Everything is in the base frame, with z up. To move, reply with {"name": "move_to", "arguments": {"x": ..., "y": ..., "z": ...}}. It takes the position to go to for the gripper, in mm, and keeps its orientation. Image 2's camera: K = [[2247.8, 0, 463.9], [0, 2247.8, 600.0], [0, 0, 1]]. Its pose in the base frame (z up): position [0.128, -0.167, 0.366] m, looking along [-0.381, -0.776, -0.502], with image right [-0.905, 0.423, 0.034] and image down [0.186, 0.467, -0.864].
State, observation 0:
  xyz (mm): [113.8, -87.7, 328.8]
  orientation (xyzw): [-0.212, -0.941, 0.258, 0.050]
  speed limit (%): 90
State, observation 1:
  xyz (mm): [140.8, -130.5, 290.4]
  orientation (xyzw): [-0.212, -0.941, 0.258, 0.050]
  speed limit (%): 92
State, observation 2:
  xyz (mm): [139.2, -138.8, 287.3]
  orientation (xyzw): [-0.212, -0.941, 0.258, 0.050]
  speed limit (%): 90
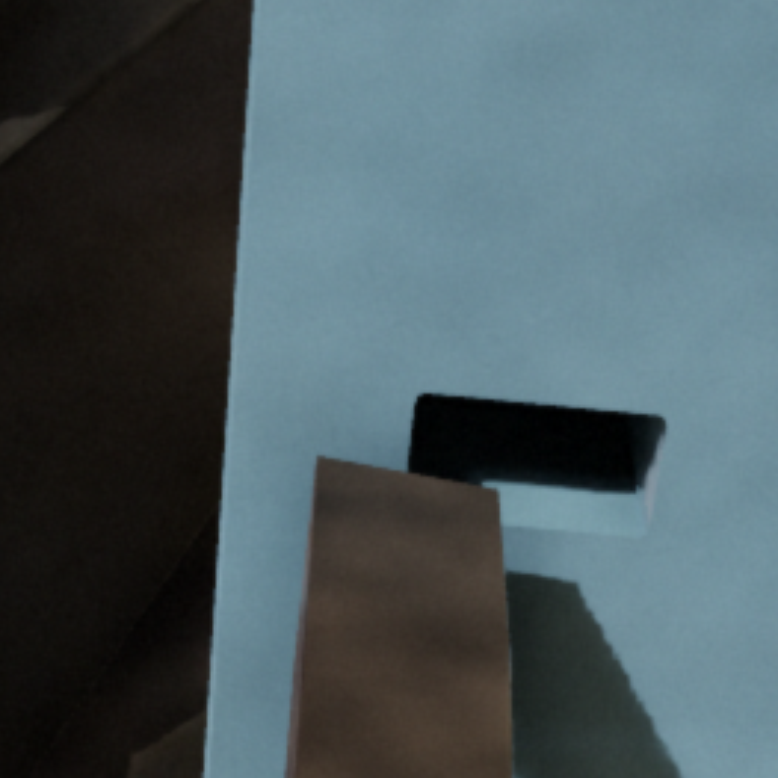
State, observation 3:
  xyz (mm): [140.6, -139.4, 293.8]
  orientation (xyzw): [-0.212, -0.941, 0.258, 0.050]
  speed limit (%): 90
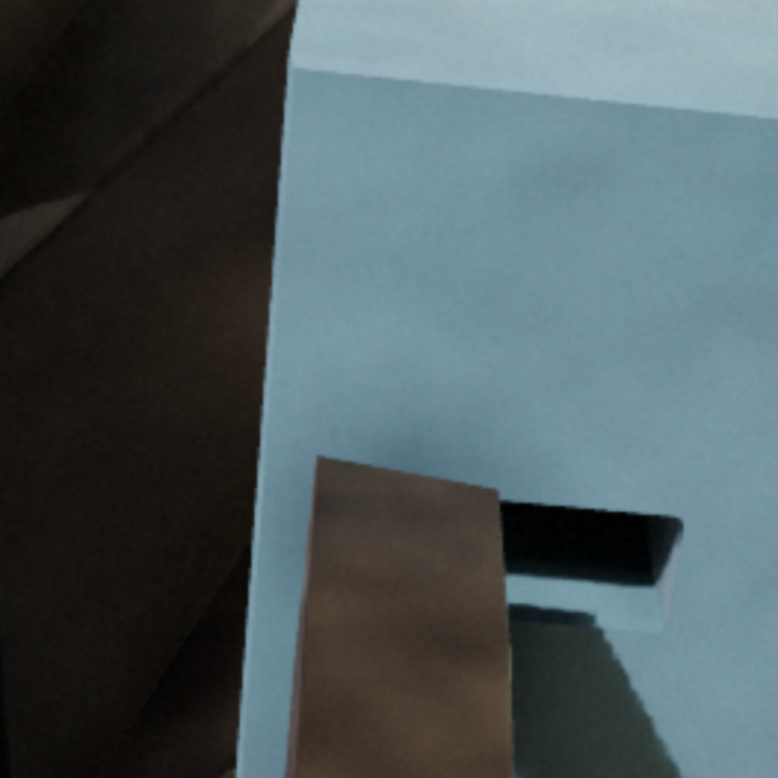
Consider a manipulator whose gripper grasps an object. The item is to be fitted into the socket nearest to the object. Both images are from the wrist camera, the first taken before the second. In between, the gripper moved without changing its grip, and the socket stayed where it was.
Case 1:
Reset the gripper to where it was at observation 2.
{"name": "move_to", "arguments": {"x": 139.2, "y": -138.8, "z": 287.3}}

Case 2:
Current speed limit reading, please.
90%
